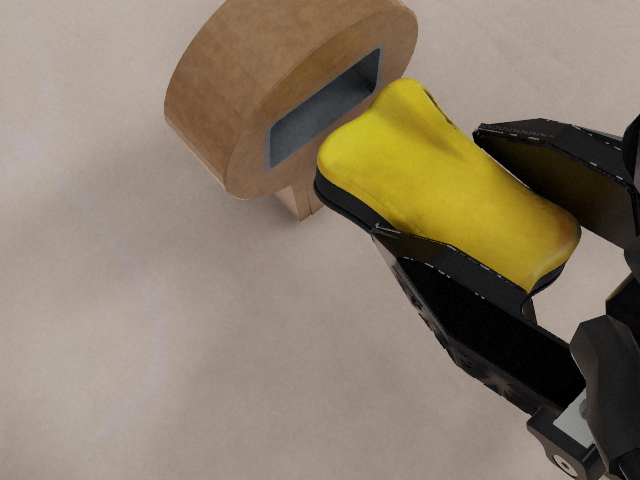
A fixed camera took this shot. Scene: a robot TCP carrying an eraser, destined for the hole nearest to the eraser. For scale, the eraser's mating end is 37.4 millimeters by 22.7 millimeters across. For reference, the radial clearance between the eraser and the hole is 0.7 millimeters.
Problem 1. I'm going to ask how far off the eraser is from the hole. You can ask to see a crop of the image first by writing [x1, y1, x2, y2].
[190, 60, 580, 450]
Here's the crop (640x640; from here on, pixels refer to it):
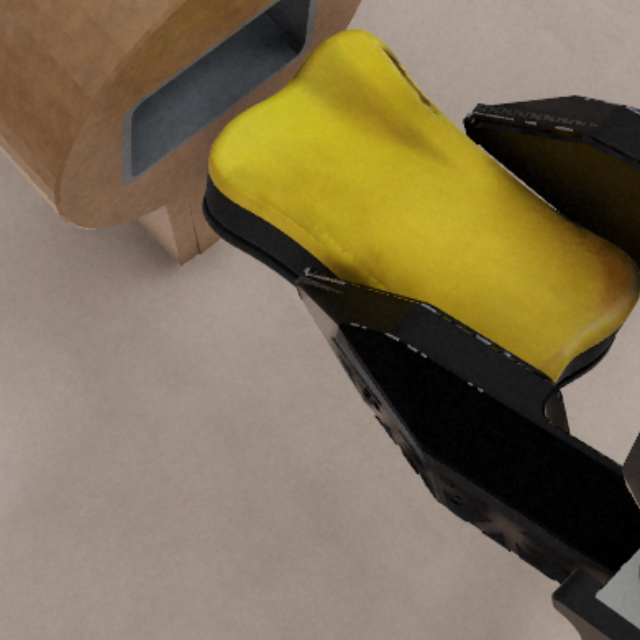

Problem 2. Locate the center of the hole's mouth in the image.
[221, 79]

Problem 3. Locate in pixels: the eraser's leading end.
[267, 110]

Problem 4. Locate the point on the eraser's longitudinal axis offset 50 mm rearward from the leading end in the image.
[493, 312]

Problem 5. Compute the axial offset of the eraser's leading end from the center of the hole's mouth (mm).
8 mm

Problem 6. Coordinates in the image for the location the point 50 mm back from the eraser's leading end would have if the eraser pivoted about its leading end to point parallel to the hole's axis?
[477, 325]

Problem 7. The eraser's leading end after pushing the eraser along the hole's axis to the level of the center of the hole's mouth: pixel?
[235, 77]

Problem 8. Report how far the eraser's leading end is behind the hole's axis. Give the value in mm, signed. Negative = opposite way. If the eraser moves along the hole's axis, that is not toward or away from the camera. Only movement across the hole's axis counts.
4

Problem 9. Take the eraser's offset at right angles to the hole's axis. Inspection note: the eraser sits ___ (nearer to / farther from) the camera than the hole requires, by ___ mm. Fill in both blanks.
Farther from, 4 mm

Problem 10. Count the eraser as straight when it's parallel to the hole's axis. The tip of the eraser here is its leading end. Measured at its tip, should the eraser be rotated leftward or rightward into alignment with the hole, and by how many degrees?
Rightward, 4°

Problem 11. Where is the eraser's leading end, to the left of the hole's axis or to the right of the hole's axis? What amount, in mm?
Right, 2 mm

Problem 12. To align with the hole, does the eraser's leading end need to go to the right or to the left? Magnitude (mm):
Left, 2 mm

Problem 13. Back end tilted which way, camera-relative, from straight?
Away from the camera.

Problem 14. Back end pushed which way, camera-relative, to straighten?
Toward the camera.

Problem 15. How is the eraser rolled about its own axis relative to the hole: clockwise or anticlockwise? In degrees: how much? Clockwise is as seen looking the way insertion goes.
Clockwise, 1°

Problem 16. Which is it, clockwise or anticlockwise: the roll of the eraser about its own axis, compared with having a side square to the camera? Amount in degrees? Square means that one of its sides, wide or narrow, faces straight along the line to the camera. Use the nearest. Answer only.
Clockwise, 24°

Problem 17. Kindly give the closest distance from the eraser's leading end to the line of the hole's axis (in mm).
4 mm
